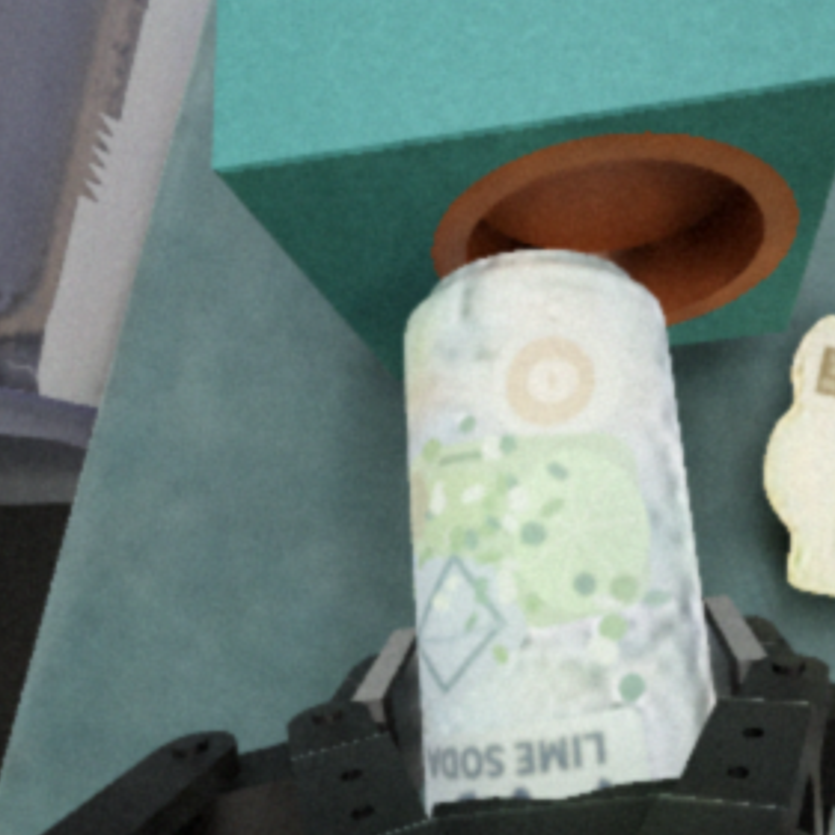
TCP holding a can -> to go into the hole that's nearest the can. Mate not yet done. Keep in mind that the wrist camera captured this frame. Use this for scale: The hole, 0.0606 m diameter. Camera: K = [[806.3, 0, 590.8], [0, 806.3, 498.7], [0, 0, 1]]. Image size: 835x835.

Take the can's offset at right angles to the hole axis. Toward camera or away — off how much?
9.1 mm away from the camera.
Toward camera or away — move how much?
9.1 mm toward the camera.
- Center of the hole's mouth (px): (615, 256)
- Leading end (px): (533, 302)
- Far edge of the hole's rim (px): (614, 323)
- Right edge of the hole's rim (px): (762, 241)
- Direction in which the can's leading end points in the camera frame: [-0.10, -0.97, 0.24]
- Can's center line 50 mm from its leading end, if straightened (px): (551, 529)
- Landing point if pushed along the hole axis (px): (531, 286)
